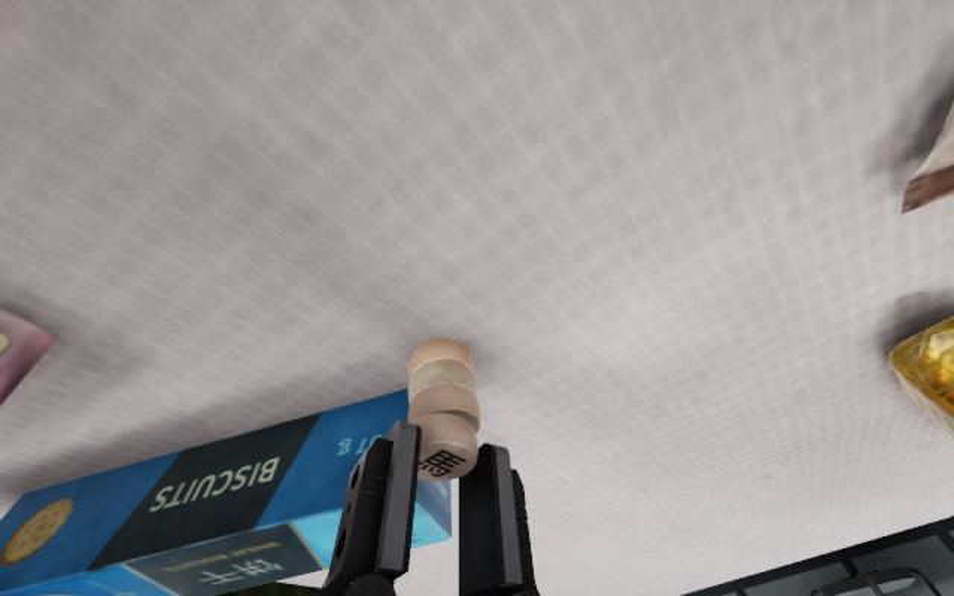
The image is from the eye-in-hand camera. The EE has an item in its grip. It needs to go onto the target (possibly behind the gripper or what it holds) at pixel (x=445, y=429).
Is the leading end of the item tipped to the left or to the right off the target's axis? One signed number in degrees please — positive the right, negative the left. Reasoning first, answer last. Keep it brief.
Leading end at (439, 433)
10 mm back along its center line: (438, 462)
If it were straight, that would be at (440, 462)
The difference has a component of 1.9 px to the left
At about 3.2 px/mm, that's 1.9 / 3.2 = 0.6 mm
Its back end leans asin(0.6 / 10) = 3° that way, so its leading end points to the right
So: +3
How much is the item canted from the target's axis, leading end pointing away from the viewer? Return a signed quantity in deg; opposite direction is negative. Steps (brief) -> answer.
Leading end at (439, 433)
10 mm back along its center line: (438, 462)
If it were straight, that would be at (440, 462)
The difference has a component of 0.5 px toward the viewer
At about 1.54 px/mm, that's 0.5 / 1.54 = 0.3 mm
Its back end leans asin(0.3 / 10) = 2° that way, so its leading end points away from the viewer
So: +2
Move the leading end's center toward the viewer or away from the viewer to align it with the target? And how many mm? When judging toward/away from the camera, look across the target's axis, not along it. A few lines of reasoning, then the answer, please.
Leading end at (439, 433), target at (445, 429)
Gap along the axis ≈ 2.2 mm
Pushed straight on, it lands at (438, 427)
Its miss has a component of 2.6 px toward the viewer
Scale that way ≈ 1.59 px/mm
Offset = 2.6 / 1.59 = 1.6 mm
So: away, 1.6 mm
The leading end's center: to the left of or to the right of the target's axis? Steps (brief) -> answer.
Leading end at (439, 433), target at (445, 429)
Gap along the axis ≈ 2.2 mm
Pushed straight on, it lands at (438, 427)
Its miss has a component of 6.4 px to the left
Scale that way ≈ 2.96 px/mm
Offset = 6.4 / 2.96 = 2.2 mm
So: left
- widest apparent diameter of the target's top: 72 px
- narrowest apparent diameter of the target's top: 38 px
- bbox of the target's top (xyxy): [409, 409, 480, 448]
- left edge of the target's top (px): (409, 433)
